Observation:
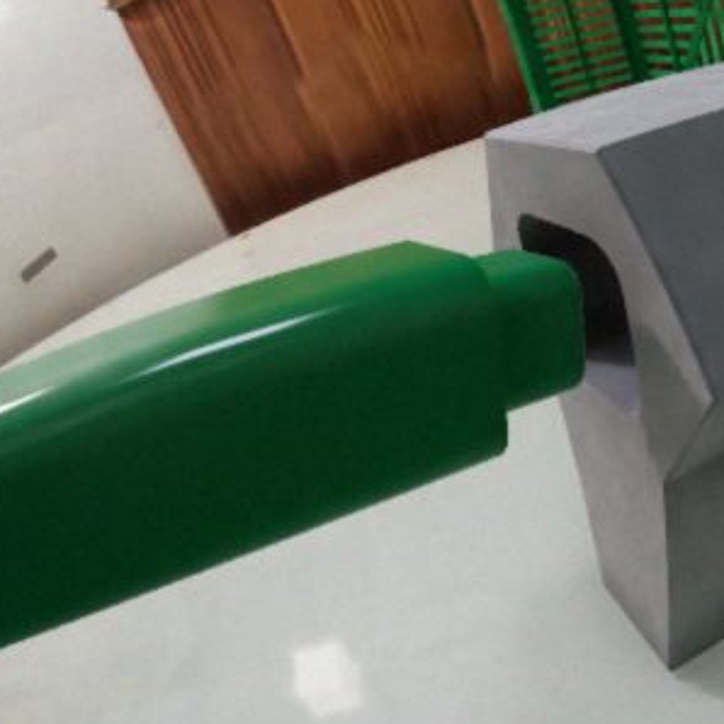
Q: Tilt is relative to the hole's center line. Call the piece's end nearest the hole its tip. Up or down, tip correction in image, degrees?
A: Up 7°
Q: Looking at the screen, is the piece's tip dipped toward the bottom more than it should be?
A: Yes
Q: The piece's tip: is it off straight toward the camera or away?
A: Away, by 14°.
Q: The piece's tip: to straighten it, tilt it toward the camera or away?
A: Toward, by 14°.
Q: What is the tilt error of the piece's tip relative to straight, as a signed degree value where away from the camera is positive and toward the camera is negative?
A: +14°
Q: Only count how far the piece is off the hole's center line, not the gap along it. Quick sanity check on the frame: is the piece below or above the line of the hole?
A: Above
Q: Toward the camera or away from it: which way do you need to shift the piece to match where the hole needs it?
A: Away
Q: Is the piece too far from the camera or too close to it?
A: Too close to the camera, by 5.9 mm.
